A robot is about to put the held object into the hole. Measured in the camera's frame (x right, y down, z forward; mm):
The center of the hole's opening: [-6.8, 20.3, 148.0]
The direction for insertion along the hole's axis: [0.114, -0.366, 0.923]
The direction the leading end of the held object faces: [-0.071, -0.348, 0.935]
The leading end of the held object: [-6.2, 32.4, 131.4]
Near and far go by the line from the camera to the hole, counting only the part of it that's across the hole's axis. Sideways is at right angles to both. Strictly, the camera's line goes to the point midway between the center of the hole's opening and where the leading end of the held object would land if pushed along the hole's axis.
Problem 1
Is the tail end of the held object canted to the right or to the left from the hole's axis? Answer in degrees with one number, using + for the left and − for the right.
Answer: -10
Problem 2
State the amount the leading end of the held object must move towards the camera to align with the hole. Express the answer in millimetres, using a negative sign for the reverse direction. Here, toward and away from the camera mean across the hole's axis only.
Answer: 4
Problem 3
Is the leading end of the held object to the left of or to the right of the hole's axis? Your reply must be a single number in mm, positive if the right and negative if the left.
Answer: 4
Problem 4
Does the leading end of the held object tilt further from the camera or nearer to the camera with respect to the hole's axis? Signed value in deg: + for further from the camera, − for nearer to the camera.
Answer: 4
